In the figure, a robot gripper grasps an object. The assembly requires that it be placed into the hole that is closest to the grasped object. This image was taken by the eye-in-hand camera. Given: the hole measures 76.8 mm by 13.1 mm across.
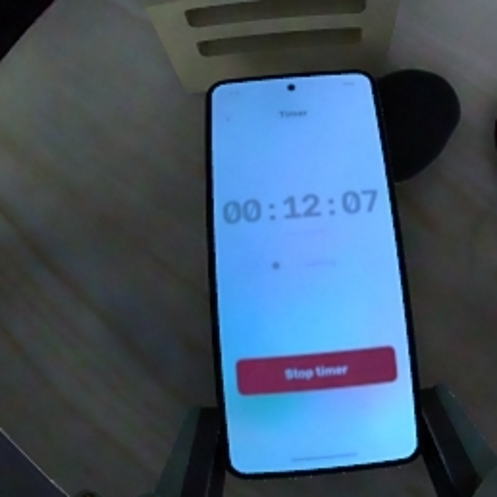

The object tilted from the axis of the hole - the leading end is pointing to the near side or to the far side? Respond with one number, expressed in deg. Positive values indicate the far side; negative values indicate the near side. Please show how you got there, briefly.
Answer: If it were straight, the object would be seen about 57° from end-on
It's seen about 56° from end-on
Its back end leans 57 - 56 = 1° to the near side, so its leading end points to the far side
=> 1

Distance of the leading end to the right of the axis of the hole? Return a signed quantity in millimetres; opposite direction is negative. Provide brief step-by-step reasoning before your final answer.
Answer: Leading end at [290, 78], hole at [279, 40]
Gap along the axis ≈ 21.5 mm
Pushed straight in, it lands at [287, 40]
Its miss has a component of 7.8 px right
Scale that way ≈ 2.16 px/mm
Offset = 7.8 / 2.16 = 3.6 mm
=> 3.6

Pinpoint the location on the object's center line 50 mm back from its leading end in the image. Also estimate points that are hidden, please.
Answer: [299, 182]

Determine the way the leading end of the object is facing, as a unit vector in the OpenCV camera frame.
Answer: [-0.09, -0.97, 0.24]

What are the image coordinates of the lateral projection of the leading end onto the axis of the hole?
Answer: [282, 78]
